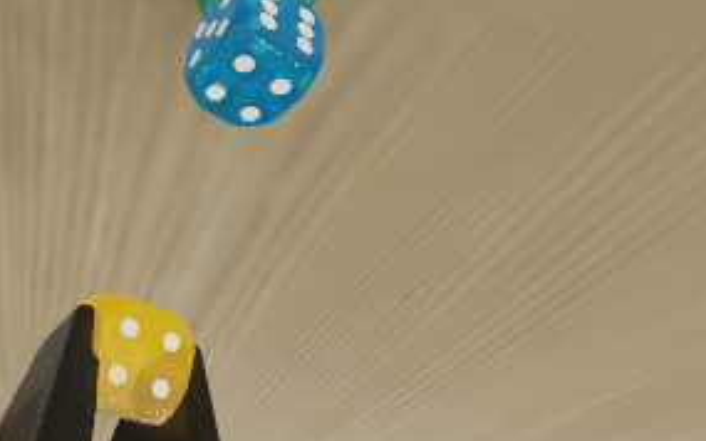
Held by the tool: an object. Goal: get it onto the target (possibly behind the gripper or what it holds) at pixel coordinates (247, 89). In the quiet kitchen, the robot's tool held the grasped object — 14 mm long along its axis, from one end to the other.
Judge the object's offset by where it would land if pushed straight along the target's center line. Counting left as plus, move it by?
-10 mm

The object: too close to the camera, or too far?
Too far

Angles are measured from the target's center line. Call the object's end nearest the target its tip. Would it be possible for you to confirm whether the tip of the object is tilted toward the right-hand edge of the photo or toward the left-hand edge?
It is tilted toward the right-hand edge.

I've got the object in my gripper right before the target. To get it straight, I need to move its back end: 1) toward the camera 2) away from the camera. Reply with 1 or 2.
1
